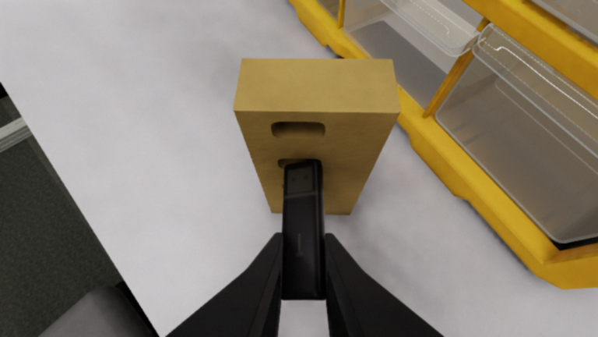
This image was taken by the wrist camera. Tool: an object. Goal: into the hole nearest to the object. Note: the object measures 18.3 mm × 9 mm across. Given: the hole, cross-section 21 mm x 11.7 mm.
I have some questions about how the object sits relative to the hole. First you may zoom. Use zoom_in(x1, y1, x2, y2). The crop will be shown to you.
zoom_in(200, 107, 430, 337)
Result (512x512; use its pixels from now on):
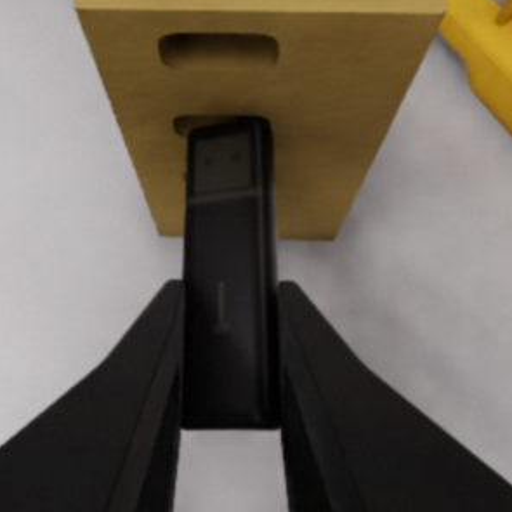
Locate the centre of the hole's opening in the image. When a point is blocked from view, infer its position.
(221, 127)
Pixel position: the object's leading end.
(229, 129)
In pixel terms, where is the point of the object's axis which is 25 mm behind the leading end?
(230, 241)
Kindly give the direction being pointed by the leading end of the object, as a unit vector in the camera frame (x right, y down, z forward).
[0.01, -0.89, 0.46]
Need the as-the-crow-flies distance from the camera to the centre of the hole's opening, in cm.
13.2 cm
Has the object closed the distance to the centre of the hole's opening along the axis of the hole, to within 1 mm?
yes
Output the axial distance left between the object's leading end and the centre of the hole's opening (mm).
0
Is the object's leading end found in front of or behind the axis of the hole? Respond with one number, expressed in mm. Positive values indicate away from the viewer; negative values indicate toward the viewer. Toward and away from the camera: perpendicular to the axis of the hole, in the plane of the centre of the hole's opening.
0
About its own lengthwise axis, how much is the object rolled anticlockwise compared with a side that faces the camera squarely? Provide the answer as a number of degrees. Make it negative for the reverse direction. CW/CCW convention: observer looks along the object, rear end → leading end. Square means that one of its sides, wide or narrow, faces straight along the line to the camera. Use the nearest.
20.6
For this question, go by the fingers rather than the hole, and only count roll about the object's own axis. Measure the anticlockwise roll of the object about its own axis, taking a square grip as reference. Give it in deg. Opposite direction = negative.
21.0
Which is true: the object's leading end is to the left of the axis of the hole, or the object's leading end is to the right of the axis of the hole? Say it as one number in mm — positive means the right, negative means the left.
2
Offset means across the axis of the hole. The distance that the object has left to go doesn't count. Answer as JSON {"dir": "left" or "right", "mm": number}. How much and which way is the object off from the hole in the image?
{"dir": "right", "mm": 2}
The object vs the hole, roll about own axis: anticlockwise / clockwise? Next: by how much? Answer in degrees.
20.1° anticlockwise
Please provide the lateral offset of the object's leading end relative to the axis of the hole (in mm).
2
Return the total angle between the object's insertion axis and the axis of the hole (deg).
1.7
